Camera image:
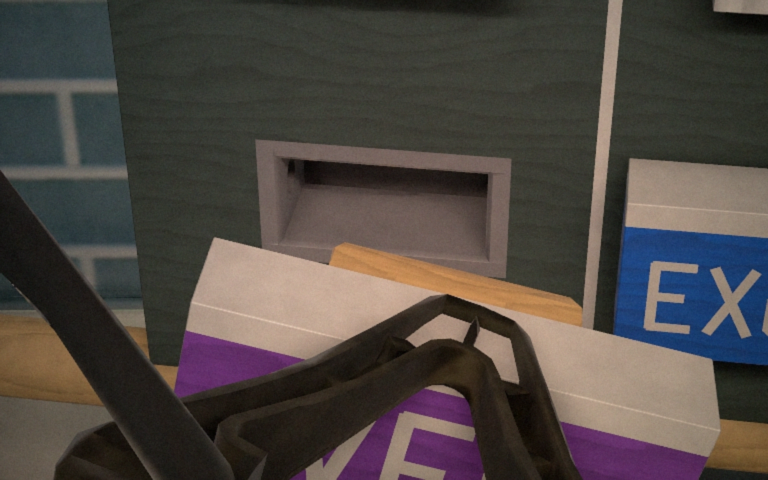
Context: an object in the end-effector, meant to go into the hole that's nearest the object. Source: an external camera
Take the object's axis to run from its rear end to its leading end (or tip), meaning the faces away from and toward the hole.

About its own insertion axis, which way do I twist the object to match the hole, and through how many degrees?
Counterclockwise, through 12.9 degrees.
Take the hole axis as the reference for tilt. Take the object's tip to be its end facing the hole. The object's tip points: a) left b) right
a
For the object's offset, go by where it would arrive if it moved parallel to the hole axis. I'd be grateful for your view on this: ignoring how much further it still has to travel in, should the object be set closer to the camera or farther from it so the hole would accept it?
farther
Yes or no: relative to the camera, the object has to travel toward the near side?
No
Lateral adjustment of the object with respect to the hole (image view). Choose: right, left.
Left
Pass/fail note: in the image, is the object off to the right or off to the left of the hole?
Off to the right
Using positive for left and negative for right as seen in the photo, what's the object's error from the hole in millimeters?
-15 mm
